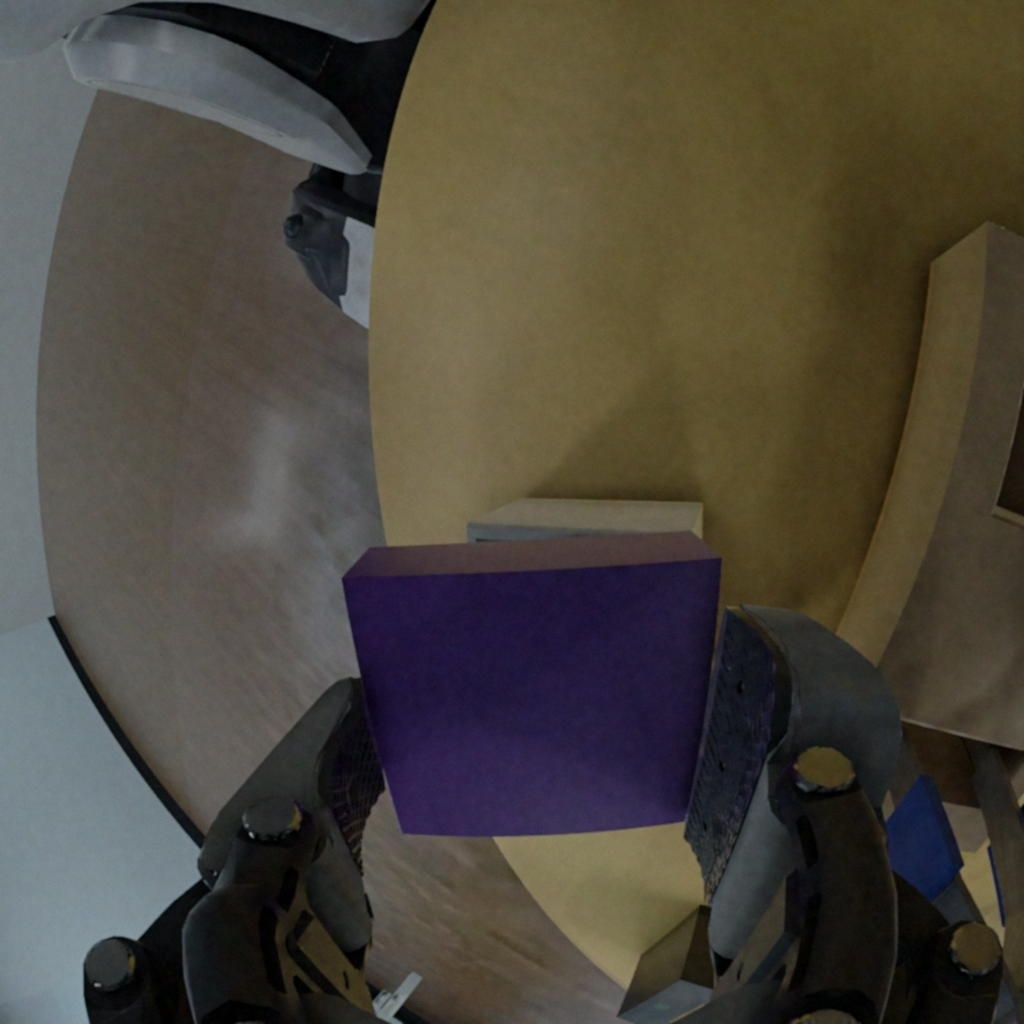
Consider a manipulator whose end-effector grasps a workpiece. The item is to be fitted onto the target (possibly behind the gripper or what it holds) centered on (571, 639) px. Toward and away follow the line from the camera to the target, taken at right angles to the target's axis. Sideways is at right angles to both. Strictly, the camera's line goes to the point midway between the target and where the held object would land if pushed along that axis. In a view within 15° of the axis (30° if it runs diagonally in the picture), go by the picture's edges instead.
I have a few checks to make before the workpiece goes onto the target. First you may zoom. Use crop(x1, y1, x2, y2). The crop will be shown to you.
crop(210, 420, 790, 1000)
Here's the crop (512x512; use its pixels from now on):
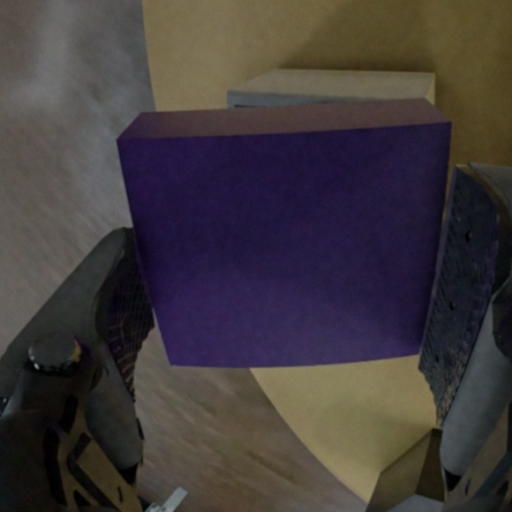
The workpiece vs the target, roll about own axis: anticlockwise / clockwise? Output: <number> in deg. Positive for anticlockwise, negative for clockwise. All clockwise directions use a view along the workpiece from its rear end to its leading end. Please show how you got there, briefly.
Across its leading end, its midline runs from [160, 232] to [417, 220]
Matched to the target, that would run from [160, 234] to [417, 218]
So it's rolled about 1° clockwise
Final answer: -1
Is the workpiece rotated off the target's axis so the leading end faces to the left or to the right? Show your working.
Leading end at [288, 230]
10 mm back along its center line: [289, 253]
If it were straight, that would be at [272, 251]
The difference has a component of 15.2 px to the right
At about 4.28 px/mm, that's 15.2 / 4.28 = 3.6 mm
Its rear end leans asin(3.6 / 10) = 21° that way, so its leading end points to the left
Final answer: left
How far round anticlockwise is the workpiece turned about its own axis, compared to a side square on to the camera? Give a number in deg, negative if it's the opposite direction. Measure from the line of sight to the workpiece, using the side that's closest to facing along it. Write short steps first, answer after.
Across its leading end, its midline runs from [160, 232] to [417, 220]
Square to the camera, that would run from [160, 231] to [417, 221]
So it's rolled about 1° anticlockwise
Final answer: 1
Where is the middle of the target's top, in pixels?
[318, 193]
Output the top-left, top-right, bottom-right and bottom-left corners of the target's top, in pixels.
[223, 93], [422, 102], [410, 287], [240, 256]
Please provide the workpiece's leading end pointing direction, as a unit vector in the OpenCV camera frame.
[0.03, -0.24, 0.97]
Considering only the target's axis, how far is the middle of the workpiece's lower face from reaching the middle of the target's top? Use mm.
21.2 mm
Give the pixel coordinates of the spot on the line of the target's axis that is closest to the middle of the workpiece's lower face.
[290, 229]
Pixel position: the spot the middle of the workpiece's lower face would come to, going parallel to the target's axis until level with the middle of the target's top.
[317, 194]
